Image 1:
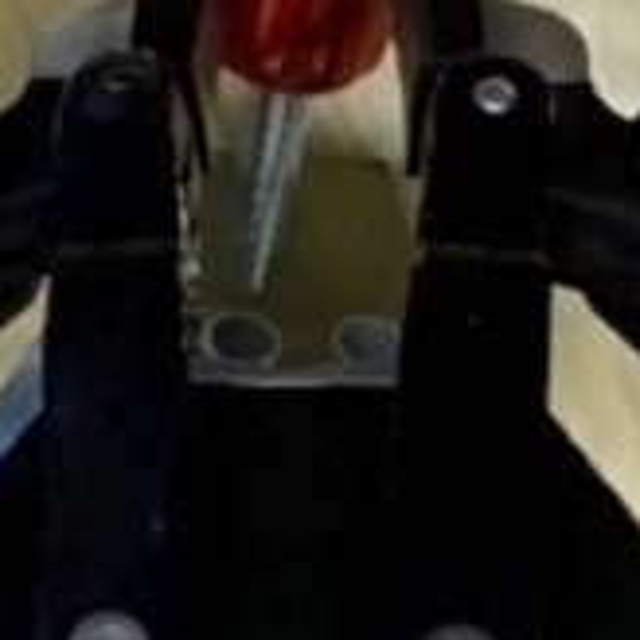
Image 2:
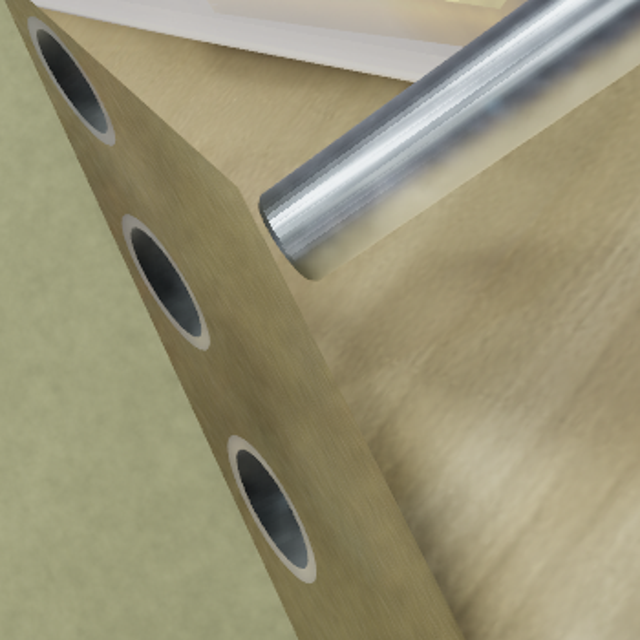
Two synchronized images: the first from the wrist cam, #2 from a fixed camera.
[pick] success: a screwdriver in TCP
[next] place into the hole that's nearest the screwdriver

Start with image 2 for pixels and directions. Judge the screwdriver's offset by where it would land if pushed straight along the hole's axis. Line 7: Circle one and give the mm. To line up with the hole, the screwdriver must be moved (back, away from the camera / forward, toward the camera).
Forward, toward the camera, 6.1 mm
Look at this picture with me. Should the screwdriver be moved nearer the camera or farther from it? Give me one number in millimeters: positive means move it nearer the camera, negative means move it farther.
+6.1 mm
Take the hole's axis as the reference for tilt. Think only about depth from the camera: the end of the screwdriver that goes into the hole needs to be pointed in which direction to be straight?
Toward the camera
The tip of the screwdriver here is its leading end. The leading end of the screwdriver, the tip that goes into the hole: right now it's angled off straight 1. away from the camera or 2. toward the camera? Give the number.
1
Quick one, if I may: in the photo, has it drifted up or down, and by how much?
Down, 2.8 mm
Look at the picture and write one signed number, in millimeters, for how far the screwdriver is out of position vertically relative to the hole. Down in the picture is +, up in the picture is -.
+2.8 mm
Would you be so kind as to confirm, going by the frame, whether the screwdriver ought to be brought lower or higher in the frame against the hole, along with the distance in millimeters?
Higher, 2.8 mm
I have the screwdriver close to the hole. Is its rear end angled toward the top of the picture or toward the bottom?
Top
